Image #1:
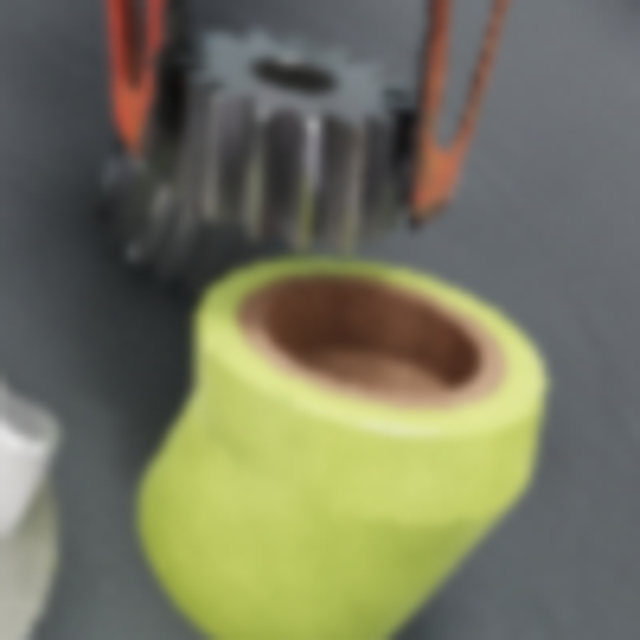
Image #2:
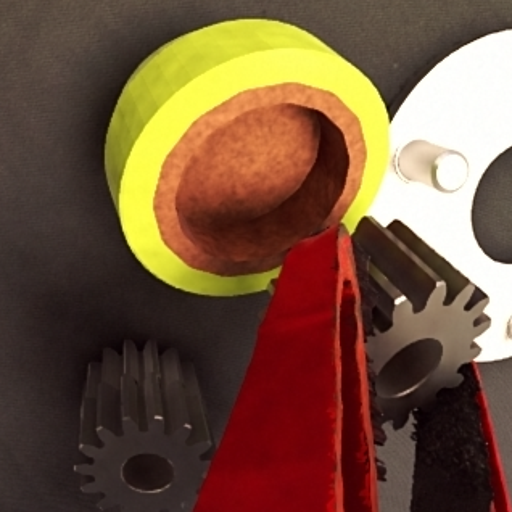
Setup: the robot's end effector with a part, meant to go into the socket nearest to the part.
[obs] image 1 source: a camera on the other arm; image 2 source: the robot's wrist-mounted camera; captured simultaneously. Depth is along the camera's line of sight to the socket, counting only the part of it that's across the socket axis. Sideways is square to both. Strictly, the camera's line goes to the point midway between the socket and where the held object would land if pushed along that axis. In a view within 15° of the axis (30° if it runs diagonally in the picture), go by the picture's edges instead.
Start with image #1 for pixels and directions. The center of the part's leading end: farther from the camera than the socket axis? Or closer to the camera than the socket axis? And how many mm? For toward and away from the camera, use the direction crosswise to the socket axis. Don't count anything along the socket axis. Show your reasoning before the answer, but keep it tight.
Image #1: leading end at (285, 197), socket at (372, 336)
Image #2: leading end at (345, 295), socket at (266, 188)
Let g be the gap along the axis, d the offset away from image #1's camera, and s the offset to the right in image #1
s ≈ -17.2 mm
In image #1 it looks 23.3 mm out along the axis: 0.89 g + 0.46 d + 0.01 s = 23.3
In image #2 it looks -0.2 mm across the axis (right is positive): -0.96 d - 0.27 s = -0.2
Solving: g = 23.8 mm, d = 5.0 mm
Answer: Farther, 5.0 mm
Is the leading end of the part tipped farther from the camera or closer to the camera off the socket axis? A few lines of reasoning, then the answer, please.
If it were straight, the part would be seen about 67° from end-on
It's seen about 64° from end-on
Its back end leans 67 - 64 = 3° closer to the camera, so its leading end points farther from the camera
Answer: Farther
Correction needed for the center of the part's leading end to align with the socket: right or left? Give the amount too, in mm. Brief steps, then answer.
Leading end at (285, 197), socket at (372, 336)
Gap along the axis ≈ 23.9 mm
Pushed straight in, it lands at (284, 309)
Its miss has a component of 89.8 px left
Scale that way ≈ 5.21 px/mm
Offset = 89.8 / 5.21 = 17.2 mm
Answer: Right, 17.2 mm
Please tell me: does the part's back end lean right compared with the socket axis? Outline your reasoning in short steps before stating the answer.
Leading end at (285, 197)
20 mm back along its center line: (292, 101)
If it were straight, that would be at (284, 97)
The difference has a component of 8.1 px right
At about 5.64 px/mm, that's 8.1 / 5.64 = 1.4 mm
Its back end leans asin(1.4 / 20) = 4° that way, so its leading end points left
Answer: Yes
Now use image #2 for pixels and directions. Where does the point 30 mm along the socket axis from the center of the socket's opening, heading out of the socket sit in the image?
(329, 273)
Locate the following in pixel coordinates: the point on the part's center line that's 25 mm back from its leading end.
(408, 368)
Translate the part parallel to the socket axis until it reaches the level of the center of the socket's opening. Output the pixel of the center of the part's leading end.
(297, 231)
